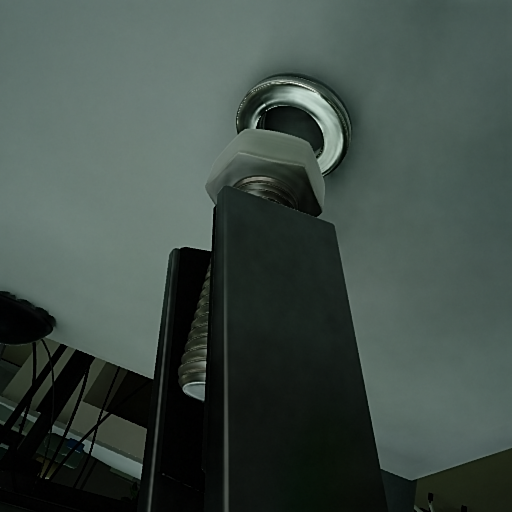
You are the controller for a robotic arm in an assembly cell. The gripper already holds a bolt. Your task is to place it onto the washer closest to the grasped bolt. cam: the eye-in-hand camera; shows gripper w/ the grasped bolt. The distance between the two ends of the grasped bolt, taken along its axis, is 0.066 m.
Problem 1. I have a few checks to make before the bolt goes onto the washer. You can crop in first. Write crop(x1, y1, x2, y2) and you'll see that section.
crop(190, 30, 410, 250)
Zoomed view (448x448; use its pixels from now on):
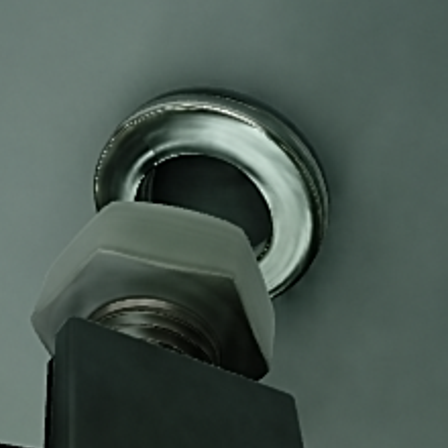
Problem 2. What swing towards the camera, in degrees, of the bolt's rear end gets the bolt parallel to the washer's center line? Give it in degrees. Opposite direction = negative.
-3
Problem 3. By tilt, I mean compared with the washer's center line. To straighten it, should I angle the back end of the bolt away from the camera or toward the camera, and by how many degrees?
Away from the camera, 3 degrees
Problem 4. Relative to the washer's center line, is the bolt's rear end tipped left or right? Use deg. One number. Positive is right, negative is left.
10
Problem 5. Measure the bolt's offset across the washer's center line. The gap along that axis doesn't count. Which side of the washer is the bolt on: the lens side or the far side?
the far side
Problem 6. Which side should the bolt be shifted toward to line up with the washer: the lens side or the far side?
the lens side
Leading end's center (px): (162, 290)
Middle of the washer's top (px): (202, 218)
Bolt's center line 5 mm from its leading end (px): (157, 314)
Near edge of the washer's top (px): (251, 120)
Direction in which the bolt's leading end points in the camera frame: [0.17, -0.79, 0.58]
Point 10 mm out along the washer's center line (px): (181, 259)
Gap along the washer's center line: 15.5 mm
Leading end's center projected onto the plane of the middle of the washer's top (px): (194, 226)
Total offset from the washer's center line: 2.1 mm
